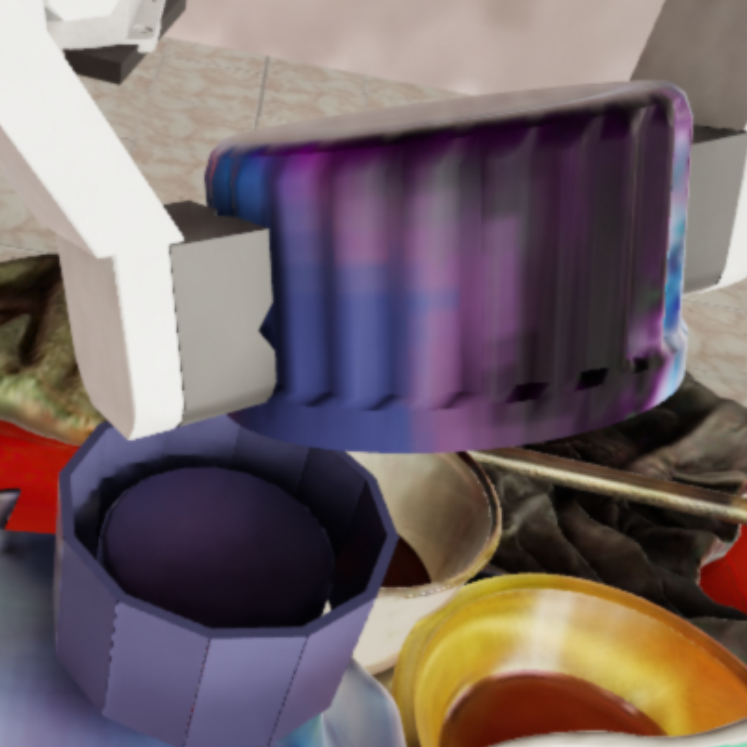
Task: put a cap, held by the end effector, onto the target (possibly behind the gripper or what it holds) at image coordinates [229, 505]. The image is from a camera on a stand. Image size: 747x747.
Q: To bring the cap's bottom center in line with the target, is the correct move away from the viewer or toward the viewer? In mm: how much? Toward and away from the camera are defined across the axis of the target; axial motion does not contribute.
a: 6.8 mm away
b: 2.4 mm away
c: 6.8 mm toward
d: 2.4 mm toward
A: c
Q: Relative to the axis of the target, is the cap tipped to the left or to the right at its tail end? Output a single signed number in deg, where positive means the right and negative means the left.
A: -20
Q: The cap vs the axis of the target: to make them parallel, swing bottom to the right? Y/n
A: No
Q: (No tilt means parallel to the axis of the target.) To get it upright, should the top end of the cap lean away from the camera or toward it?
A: toward
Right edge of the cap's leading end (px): [679, 359]
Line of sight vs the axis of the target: 47 degrees
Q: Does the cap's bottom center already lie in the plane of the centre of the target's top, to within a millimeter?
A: No
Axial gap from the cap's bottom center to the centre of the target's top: 21.8 mm
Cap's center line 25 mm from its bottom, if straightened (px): [525, 150]
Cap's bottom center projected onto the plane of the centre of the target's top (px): [383, 513]
